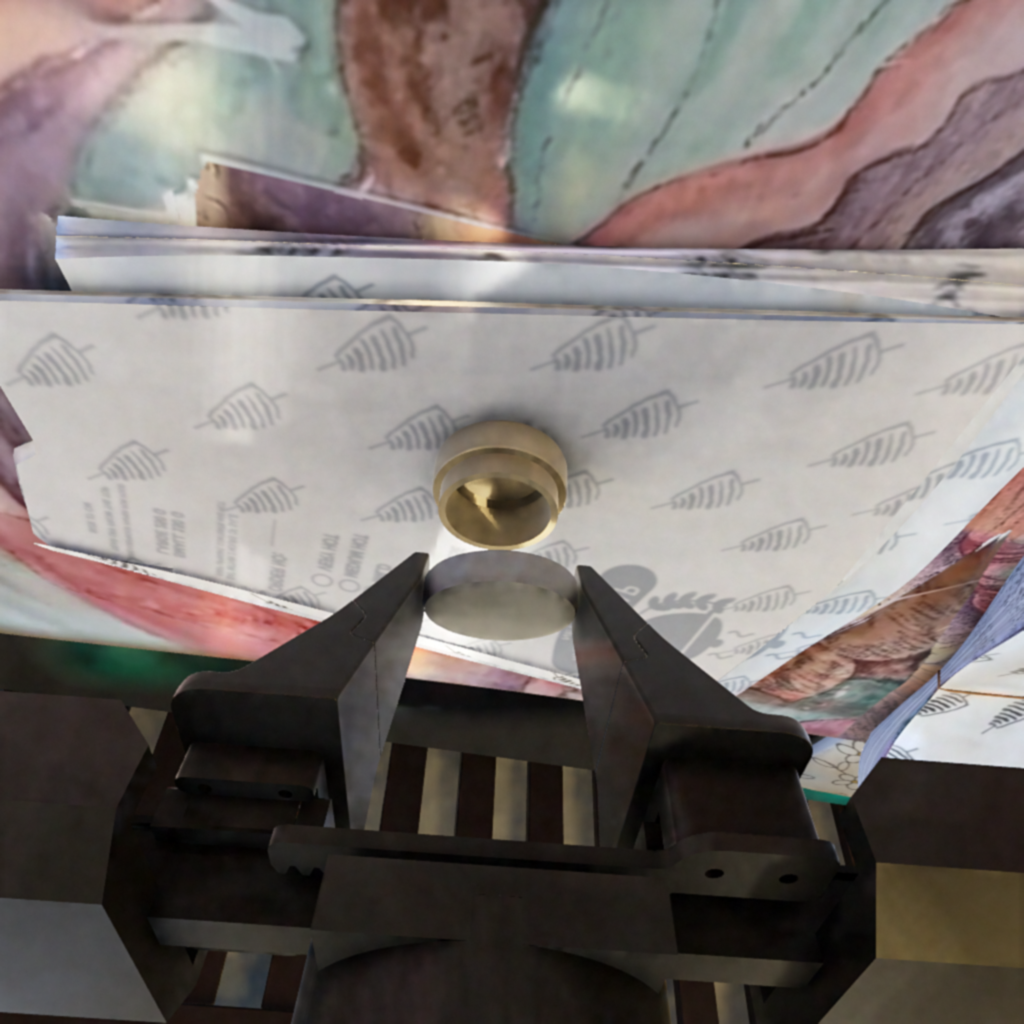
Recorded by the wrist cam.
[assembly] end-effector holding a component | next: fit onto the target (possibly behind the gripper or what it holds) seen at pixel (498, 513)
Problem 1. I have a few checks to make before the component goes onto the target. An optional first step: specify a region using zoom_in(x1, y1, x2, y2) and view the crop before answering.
zoom_in(360, 410, 620, 670)
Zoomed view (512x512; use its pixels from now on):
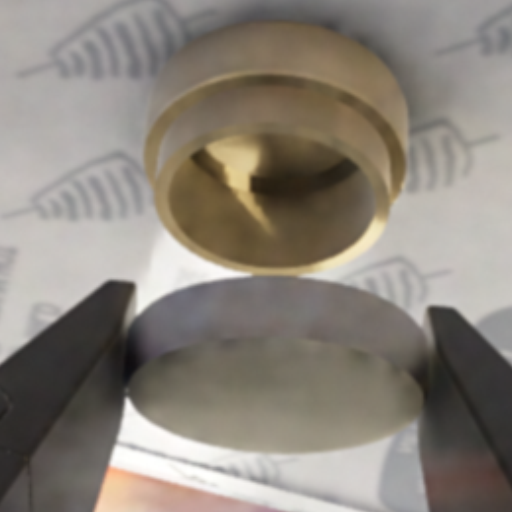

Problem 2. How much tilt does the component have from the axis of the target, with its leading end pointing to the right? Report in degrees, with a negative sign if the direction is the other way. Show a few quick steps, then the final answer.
Leading end at (277, 343)
10 mm back along its center line: (274, 414)
If it were straight, that would be at (274, 408)
The difference has a component of 1.1 px to the right
At about 7.86 px/mm, that's 1.1 / 7.86 = 0.1 mm
Its rear end leans asin(0.1 / 10) = 1° that way, so its leading end points to the left
So: -1

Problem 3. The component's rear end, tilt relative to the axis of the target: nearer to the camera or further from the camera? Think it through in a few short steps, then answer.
If it were straight, the component would be seen about 55° from end-on
It's seen about 65° from end-on
Its rear end leans 65 - 55 = 10° further from the camera, so its leading end points nearer to the camera
So: further
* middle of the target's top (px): (271, 204)
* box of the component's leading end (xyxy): [127, 273, 428, 402]
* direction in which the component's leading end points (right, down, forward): [0.03, -0.86, 0.51]

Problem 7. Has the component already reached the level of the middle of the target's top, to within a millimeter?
no
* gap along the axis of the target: 23.8 mm
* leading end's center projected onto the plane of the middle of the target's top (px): (285, 205)
